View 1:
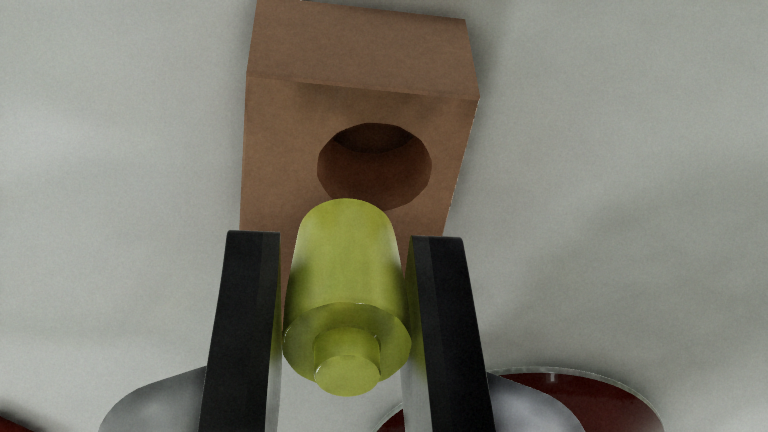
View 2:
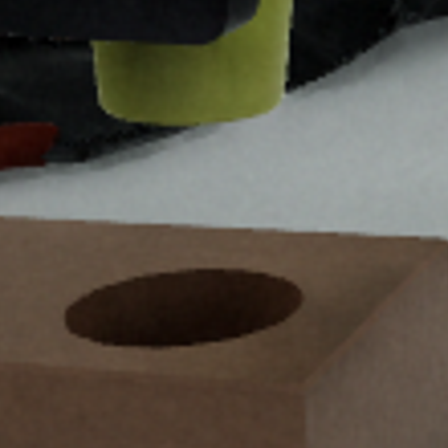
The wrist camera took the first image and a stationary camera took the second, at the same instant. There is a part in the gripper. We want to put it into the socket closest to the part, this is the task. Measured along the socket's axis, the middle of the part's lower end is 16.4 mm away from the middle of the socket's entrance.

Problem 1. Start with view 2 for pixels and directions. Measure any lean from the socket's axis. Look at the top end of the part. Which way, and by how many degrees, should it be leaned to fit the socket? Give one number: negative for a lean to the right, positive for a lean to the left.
+3.2°
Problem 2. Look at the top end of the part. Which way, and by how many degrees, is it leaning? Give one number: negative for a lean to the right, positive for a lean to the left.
-3.2°
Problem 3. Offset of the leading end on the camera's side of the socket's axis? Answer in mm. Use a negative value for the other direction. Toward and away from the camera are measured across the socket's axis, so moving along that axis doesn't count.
-4.5
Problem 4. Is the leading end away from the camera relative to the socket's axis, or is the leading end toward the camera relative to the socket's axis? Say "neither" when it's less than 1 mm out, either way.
away
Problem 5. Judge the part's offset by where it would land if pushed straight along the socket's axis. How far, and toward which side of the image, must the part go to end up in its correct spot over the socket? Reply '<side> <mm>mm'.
left 1.9mm
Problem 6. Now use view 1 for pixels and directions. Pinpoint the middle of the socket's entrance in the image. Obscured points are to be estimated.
(374, 169)
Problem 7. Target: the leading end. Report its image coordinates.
(345, 234)
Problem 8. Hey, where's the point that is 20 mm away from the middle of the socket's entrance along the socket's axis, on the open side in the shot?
(377, 251)
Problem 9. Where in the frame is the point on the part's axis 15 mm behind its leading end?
(346, 301)
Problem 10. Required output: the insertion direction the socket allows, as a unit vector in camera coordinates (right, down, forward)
[-0.03, -0.69, 0.73]
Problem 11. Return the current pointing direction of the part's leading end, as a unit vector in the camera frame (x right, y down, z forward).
[-0.04, -0.64, 0.77]
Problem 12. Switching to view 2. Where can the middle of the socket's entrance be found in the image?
(184, 305)
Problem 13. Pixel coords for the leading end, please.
(191, 105)
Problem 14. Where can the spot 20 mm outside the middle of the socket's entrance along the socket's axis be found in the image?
(166, 76)
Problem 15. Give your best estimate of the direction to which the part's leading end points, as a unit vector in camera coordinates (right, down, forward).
[-0.01, 0.97, 0.23]
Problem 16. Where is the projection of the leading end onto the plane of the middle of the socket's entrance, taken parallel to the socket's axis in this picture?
(205, 287)
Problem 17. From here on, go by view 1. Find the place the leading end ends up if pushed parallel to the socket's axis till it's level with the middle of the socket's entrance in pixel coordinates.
(345, 168)
